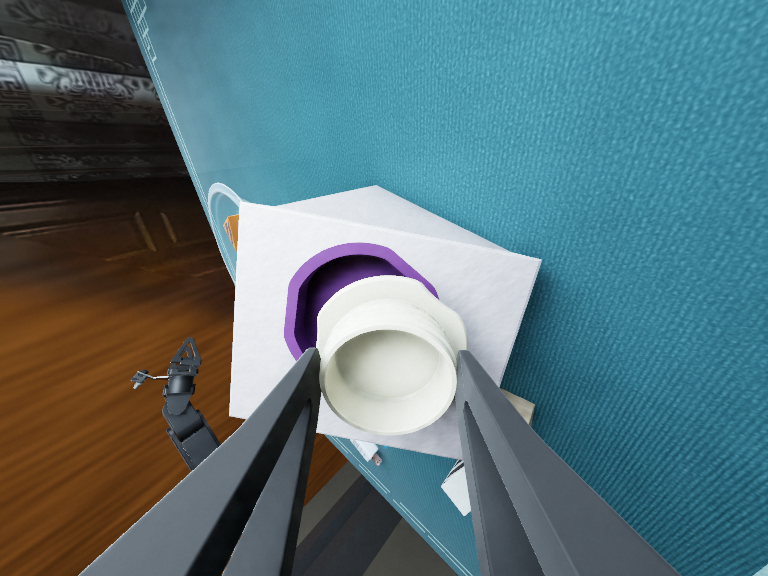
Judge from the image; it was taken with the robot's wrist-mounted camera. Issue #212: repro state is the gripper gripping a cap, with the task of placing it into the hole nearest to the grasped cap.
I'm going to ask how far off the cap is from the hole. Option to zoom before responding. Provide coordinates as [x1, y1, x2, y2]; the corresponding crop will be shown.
[240, 190, 540, 490]
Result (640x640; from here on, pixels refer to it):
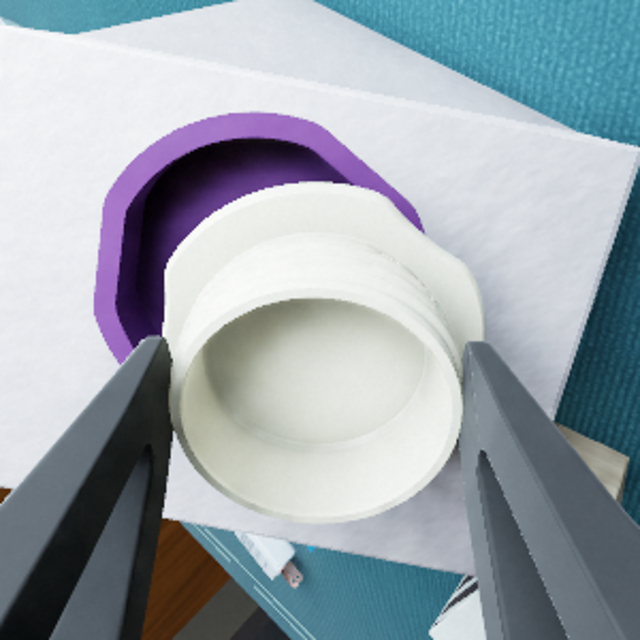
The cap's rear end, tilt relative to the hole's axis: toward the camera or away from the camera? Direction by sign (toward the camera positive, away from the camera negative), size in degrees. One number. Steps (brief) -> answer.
Leading end at [316, 336]
20 mm back along its center line: [315, 406]
If it were straight, that would be at [313, 393]
The difference has a component of 12.9 px away from the camera
At about 5.58 px/mm, that's 12.9 / 5.58 = 2.3 mm
Its rear end leans asin(2.3 / 20) = 7° that way, so its leading end points toward the camera
Answer: -7
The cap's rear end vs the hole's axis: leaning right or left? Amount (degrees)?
right, 2°
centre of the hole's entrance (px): [258, 286]
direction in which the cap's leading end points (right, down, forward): [0.03, -0.35, 0.94]
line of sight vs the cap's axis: 33°
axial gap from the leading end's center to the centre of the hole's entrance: 16.0 mm
